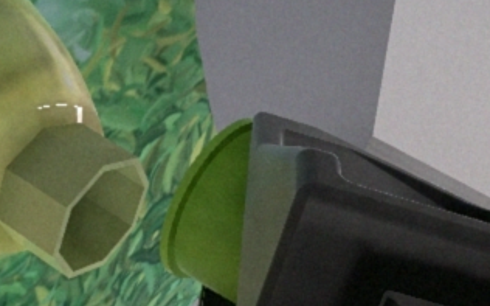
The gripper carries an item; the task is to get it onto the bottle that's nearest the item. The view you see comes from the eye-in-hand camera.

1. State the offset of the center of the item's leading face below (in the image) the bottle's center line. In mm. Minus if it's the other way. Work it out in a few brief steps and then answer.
Leading end at (216, 198), bottle at (103, 218)
Gap along the axis ≈ 17.3 mm
Pushed straight on, it lands at (145, 155)
Its miss has a component of 75.7 px up in the image
Scale that way ≈ 5.17 px/mm
Offset = 75.7 / 5.17 = 14.6 mm
Answer: -14.6
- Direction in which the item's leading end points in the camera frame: [-0.81, -0.47, 0.34]
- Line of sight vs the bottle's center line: 61 degrees
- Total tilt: 1 degree
